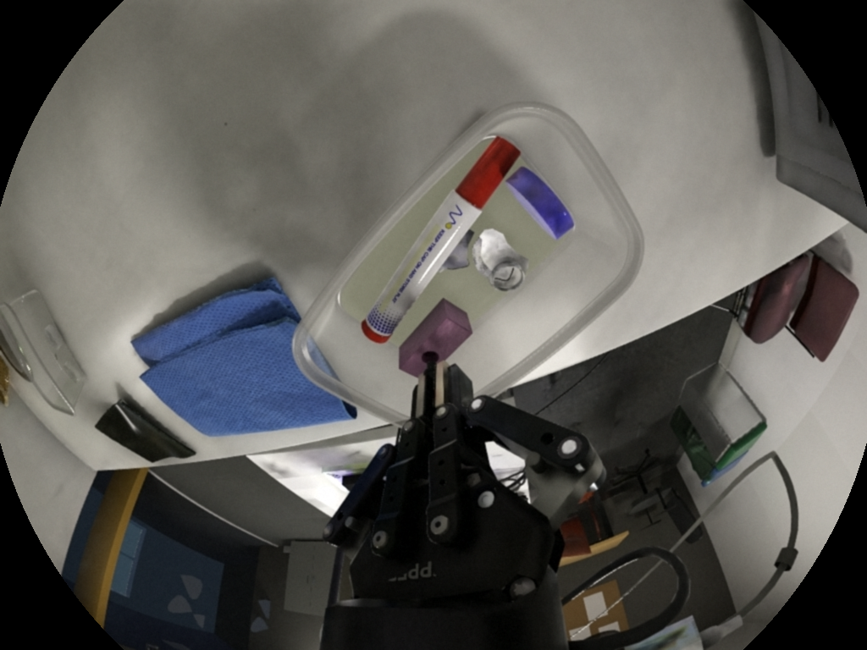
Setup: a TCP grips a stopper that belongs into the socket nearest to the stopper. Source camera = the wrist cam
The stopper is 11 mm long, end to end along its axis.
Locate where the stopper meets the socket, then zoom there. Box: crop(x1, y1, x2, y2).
crop(380, 300, 480, 400)
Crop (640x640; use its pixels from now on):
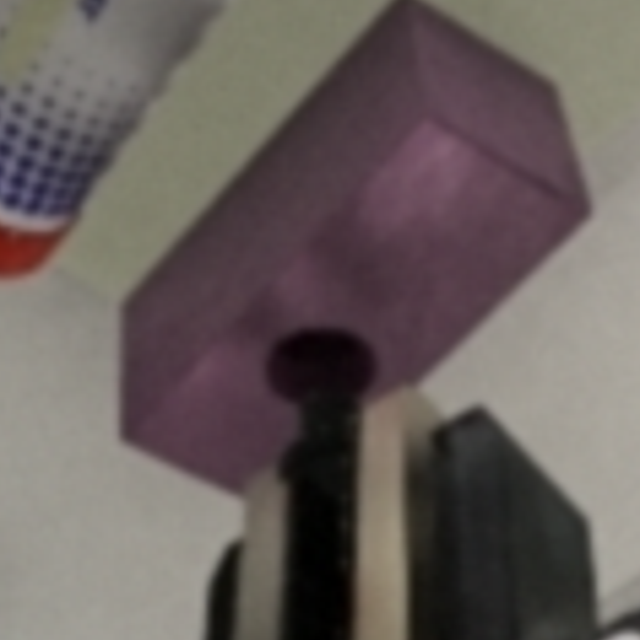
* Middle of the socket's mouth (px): (320, 369)
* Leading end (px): (328, 411)
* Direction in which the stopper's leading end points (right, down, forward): [-0.09, -0.54, 0.84]
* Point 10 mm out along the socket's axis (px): (328, 440)
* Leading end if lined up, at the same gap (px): (327, 438)
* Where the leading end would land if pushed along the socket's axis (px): (321, 341)
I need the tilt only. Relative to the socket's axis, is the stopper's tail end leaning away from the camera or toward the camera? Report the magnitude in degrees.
3.3° toward
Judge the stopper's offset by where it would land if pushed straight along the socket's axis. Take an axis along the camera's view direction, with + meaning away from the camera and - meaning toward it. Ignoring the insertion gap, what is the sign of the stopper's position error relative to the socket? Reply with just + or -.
-
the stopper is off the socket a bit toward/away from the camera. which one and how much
toward, 3.5 mm
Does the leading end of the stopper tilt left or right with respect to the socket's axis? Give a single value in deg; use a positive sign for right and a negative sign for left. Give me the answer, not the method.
-1.0
